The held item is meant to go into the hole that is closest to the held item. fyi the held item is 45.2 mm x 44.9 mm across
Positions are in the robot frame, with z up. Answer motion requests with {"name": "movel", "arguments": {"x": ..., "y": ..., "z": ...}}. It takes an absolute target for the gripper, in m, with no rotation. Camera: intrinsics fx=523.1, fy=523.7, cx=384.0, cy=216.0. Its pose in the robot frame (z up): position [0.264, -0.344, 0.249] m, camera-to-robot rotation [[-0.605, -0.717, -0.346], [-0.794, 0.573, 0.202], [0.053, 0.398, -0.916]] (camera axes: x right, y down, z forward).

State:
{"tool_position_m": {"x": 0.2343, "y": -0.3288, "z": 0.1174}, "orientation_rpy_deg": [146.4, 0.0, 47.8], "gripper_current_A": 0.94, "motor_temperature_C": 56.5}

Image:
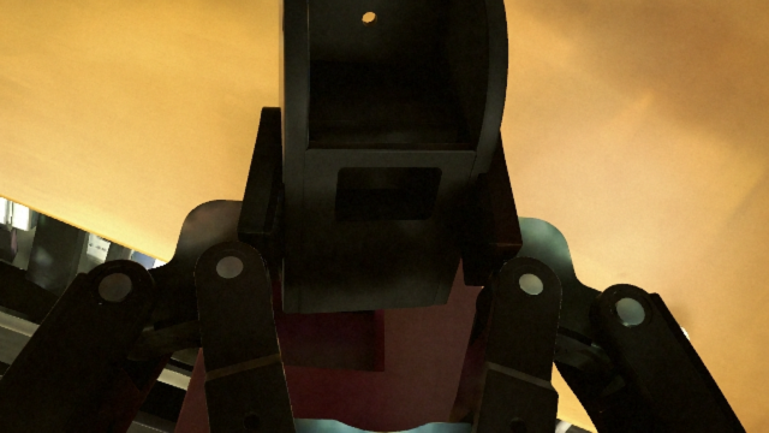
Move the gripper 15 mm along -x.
{"name": "movel", "arguments": {"x": 0.2193, "y": -0.3288, "z": 0.1174}}
